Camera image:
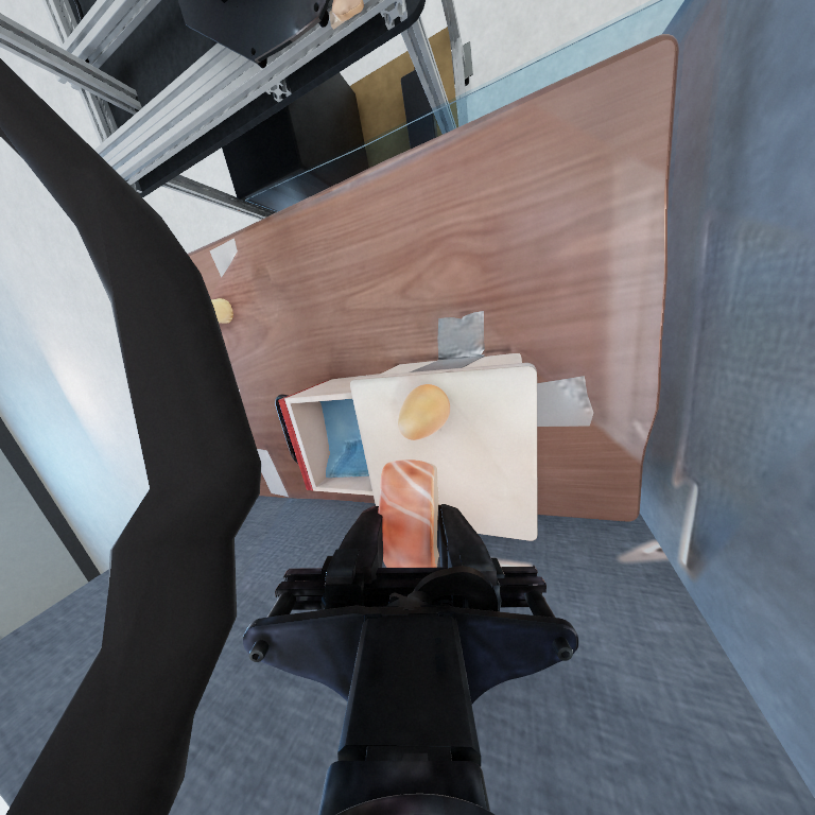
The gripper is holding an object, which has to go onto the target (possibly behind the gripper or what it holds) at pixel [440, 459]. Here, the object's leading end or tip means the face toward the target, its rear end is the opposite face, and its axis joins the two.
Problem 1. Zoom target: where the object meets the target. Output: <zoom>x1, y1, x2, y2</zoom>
<zoom>300, 280, 620, 600</zoom>
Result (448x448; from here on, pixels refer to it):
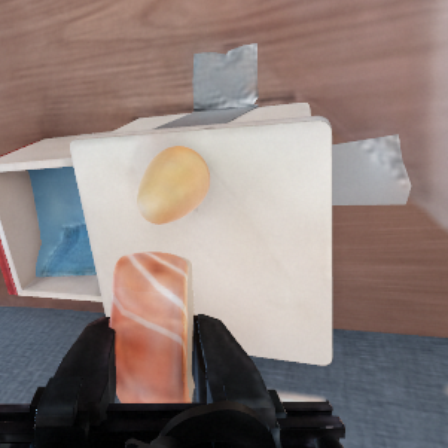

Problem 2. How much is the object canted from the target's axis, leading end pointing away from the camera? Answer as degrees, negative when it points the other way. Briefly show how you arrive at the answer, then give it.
Leading end at [160, 315]
20 mm back along its center line: [148, 335]
If it were straight, that would be at [143, 349]
The difference has a component of 12.7 px nearer to the camera
At about 1.95 px/mm, that's 12.7 / 1.95 = 6.5 mm
Its rear end leans asin(6.5 / 20) = 19° that way, so its leading end points further from the camera
Answer: 19

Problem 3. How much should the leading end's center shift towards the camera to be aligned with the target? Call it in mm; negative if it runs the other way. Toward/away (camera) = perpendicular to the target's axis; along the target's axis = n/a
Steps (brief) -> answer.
Leading end at [160, 315], target at [197, 251]
Gap along the axis ≈ 69.0 mm
Pushed straight on, it lands at [198, 239]
Its miss has a component of 11.6 px nearer to the camera
Scale that way ≈ 1.46 px/mm
Offset = 11.6 / 1.46 = 7.9 mm
Answer: -7.9
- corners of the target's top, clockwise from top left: [66, 139], [332, 118], [334, 368], [109, 337]
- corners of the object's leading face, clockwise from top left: [125, 253], [192, 253], [197, 380], [130, 374]
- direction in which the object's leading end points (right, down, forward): [0.25, -0.02, 0.97]
